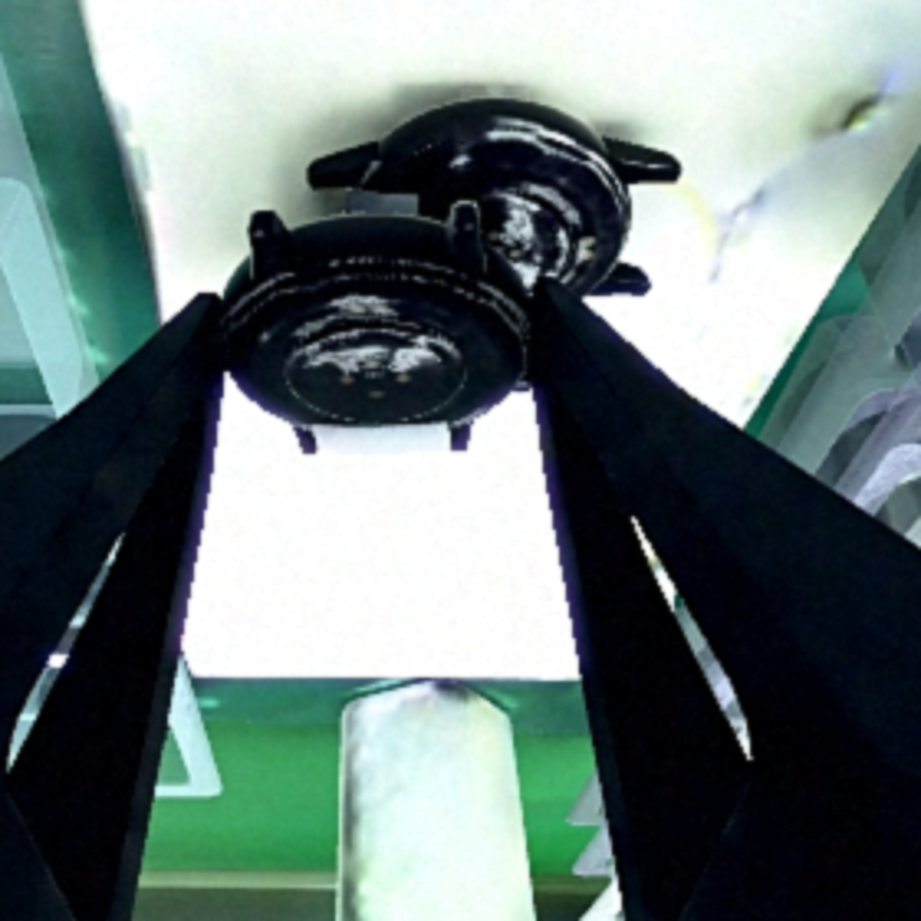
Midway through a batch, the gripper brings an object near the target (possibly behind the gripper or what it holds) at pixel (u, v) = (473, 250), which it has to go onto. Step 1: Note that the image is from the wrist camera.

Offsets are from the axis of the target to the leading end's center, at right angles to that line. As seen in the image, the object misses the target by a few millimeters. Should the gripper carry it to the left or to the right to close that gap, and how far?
To the right, 15 mm

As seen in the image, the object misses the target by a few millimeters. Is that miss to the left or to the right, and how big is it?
To the left, 15 mm

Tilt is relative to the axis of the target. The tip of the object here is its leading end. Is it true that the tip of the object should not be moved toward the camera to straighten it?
Yes

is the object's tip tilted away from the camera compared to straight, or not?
no

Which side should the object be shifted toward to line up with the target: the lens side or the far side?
the lens side

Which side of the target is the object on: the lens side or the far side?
the far side
